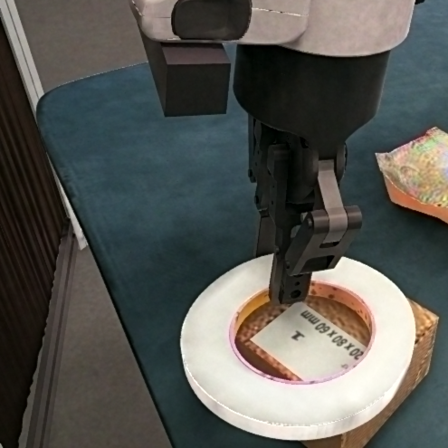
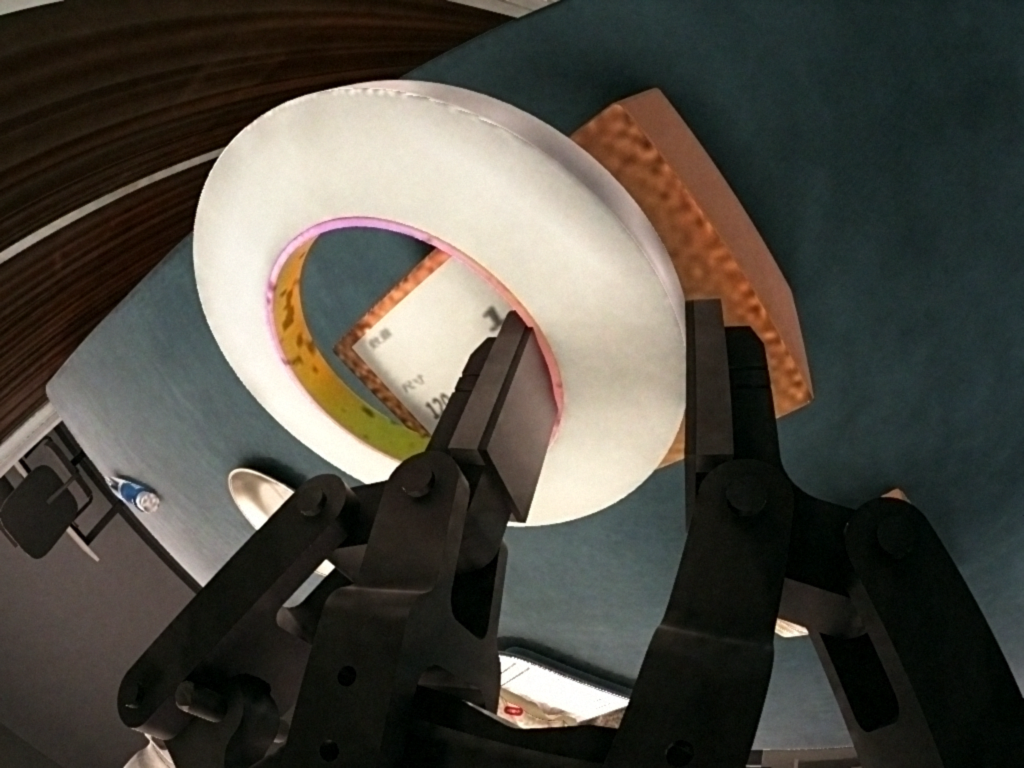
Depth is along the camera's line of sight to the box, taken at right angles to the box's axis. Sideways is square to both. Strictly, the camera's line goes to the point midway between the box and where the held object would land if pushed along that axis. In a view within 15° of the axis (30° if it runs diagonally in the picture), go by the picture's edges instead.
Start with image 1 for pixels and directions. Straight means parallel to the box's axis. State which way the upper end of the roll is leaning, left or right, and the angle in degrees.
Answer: Right, 7 degrees
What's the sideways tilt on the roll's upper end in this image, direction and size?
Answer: Right, 7°
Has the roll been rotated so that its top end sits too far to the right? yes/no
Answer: yes
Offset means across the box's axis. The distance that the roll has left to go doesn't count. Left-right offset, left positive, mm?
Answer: 10.0 mm
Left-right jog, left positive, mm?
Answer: -10.0 mm
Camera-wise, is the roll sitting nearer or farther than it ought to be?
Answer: nearer
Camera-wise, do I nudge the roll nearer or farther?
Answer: farther
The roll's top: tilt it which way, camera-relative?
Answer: Toward the camera.
